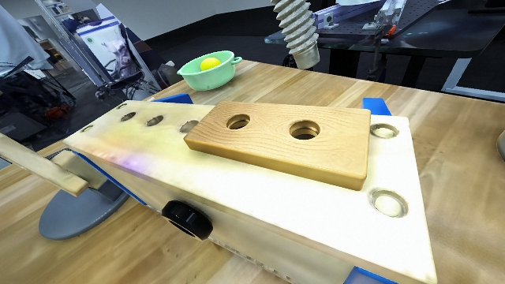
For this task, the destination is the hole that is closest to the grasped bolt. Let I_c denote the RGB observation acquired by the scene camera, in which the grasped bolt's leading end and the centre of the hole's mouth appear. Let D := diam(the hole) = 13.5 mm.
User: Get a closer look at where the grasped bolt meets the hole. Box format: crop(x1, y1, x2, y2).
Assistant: crop(200, 0, 420, 220)
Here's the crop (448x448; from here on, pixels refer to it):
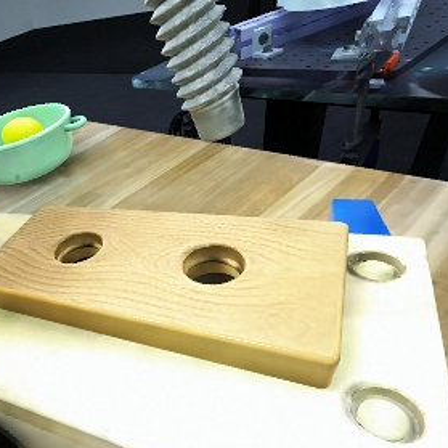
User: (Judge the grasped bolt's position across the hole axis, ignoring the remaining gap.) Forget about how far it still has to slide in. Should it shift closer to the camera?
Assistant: Yes
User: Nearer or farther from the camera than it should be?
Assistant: farther
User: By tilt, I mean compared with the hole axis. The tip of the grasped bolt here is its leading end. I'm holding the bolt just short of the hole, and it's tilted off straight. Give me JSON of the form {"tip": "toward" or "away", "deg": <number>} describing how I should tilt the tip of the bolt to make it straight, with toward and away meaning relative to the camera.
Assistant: {"tip": "away", "deg": 3}
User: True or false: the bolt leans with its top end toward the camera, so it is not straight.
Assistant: False
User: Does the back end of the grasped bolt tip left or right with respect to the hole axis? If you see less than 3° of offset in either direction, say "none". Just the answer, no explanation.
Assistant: Left
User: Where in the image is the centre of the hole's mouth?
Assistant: [213, 263]
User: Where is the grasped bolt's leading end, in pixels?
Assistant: [223, 132]
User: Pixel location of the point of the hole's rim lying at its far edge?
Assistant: [212, 244]
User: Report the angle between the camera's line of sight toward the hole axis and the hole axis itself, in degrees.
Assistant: 50°
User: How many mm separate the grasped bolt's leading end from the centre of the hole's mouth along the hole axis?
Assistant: 25.3 mm
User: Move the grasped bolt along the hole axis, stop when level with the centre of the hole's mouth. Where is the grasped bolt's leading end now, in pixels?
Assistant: [224, 238]
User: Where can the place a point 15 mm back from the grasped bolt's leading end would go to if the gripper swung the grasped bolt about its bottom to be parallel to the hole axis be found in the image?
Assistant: [222, 40]
